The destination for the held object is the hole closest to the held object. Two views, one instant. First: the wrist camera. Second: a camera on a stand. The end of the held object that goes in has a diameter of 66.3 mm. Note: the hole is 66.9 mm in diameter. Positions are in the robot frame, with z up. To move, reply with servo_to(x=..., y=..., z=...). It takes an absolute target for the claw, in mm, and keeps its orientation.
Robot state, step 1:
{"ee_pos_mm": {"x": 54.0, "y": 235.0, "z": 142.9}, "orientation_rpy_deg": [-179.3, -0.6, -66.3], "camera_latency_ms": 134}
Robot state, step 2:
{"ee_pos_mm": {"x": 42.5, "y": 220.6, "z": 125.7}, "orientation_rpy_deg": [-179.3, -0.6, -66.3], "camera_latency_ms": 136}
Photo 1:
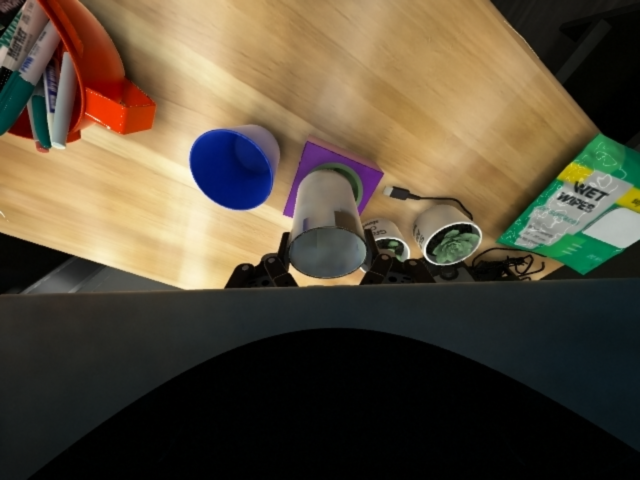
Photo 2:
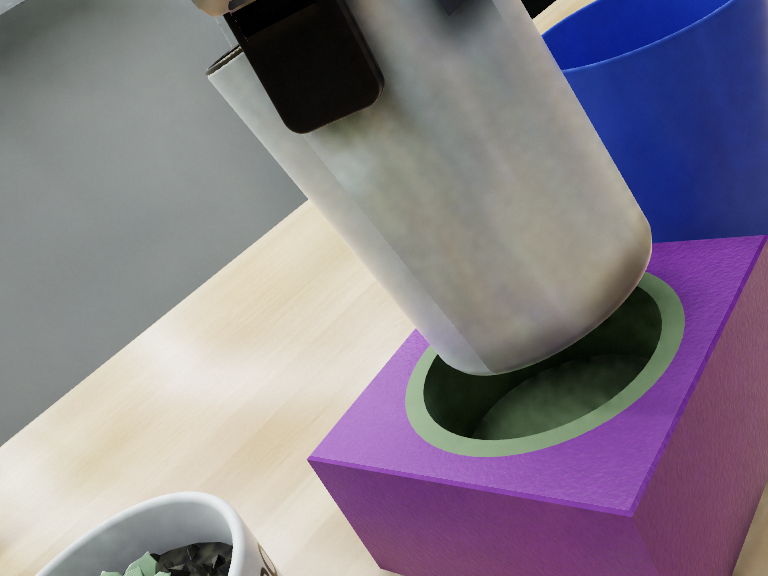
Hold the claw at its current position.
servo_to(x=42.5, y=220.6, z=125.7)
